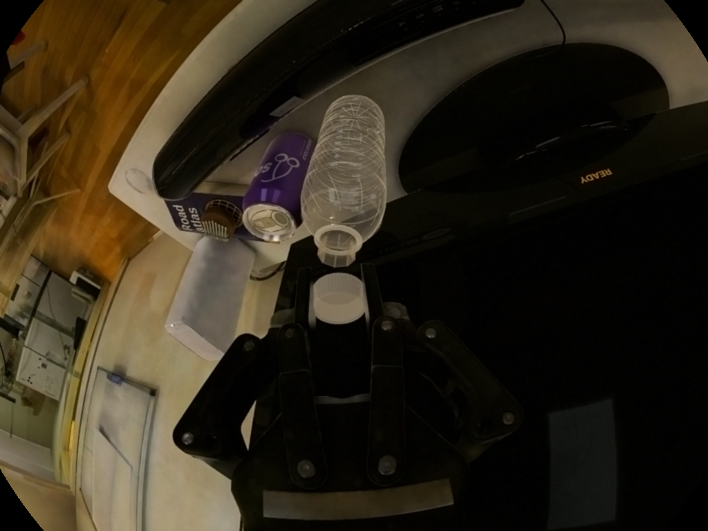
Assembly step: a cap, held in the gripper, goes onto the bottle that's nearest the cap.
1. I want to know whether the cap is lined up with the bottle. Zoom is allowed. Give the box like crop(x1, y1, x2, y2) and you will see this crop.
crop(270, 200, 390, 320)
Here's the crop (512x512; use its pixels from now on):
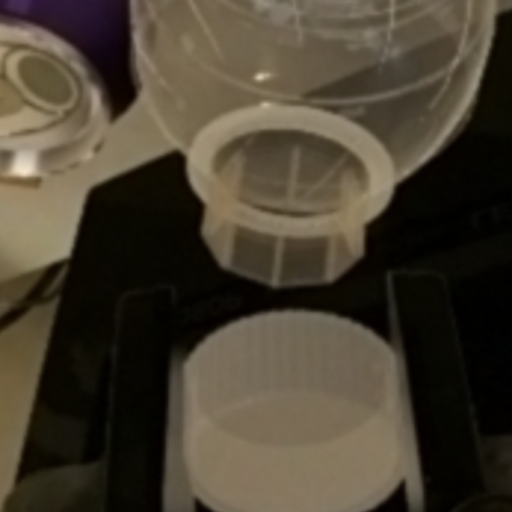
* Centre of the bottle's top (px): (282, 245)
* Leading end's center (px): (291, 386)
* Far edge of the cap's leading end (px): (285, 454)
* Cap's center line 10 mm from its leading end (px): (294, 446)
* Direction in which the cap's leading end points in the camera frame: [-0.07, -0.69, 0.72]
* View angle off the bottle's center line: 56°
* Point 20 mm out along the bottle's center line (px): (268, 363)
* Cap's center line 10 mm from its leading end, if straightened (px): (284, 456)
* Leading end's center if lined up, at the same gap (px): (263, 407)
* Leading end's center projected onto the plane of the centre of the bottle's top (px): (309, 219)

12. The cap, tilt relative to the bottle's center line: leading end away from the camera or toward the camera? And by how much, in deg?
14° away

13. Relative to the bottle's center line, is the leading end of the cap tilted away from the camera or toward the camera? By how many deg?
14° away

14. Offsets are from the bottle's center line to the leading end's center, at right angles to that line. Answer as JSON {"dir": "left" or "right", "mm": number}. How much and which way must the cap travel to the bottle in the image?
{"dir": "left", "mm": 3}

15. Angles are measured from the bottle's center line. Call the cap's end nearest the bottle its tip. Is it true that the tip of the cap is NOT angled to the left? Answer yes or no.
no

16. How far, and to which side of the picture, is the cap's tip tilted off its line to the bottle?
6° to the left

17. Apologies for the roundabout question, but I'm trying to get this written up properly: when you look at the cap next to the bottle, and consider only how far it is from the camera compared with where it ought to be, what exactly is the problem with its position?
It's too close to the camera

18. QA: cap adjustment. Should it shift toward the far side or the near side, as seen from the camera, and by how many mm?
Far side, 7 mm
